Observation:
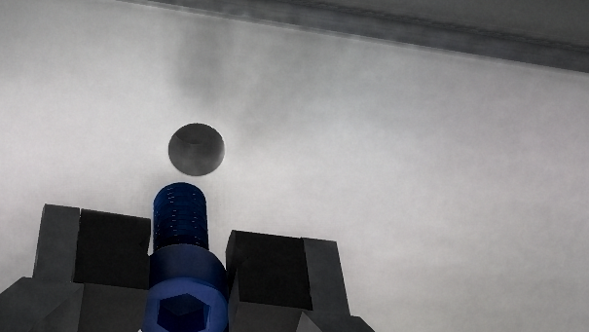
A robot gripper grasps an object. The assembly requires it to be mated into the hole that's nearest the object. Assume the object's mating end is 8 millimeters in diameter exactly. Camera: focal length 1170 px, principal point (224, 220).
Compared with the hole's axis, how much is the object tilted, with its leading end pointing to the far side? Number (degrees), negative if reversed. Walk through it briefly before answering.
Leading end at (179, 202)
20 mm back along its center line: (182, 279)
If it were straight, that would be at (179, 262)
The difference has a component of 17.1 px to the far side
At about 6.39 px/mm, that's 17.1 / 6.39 = 2.7 mm
Its tail end leans asin(2.7 / 20) = 8° that way, so its leading end points to the near side
=> -8
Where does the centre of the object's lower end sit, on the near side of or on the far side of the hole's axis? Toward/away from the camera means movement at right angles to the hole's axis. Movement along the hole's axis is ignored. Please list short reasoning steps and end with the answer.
Leading end at (179, 202), hole at (196, 150)
Gap along the axis ≈ 11.6 mm
Pushed straight in, it lands at (180, 173)
Its miss has a component of 22.8 px to the far side
Scale that way ≈ 5.72 px/mm
Offset = 22.8 / 5.72 = 4.0 mm
=> far side
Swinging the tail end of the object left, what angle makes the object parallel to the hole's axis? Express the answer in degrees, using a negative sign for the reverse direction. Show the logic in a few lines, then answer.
Leading end at (179, 202)
20 mm back along its center line: (182, 279)
If it were straight, that would be at (179, 262)
The difference has a component of 2.5 px right
At about 7.22 px/mm, that's 2.5 / 7.22 = 0.3 mm
Its tail end leans asin(0.3 / 20) = 1° that way, so its leading end points left
=> 1
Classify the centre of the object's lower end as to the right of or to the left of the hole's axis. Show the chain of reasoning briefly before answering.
Leading end at (179, 202), hole at (196, 150)
Gap along the axis ≈ 11.6 mm
Pushed straight in, it lands at (180, 173)
Its miss has a component of 16.8 px left
Scale that way ≈ 6.19 px/mm
Offset = 16.8 / 6.19 = 2.7 mm
=> left
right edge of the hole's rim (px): (224, 149)
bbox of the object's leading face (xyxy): [153, 180, 206, 224]
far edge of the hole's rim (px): (196, 175)
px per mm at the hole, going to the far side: 5.8
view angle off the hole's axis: 22°
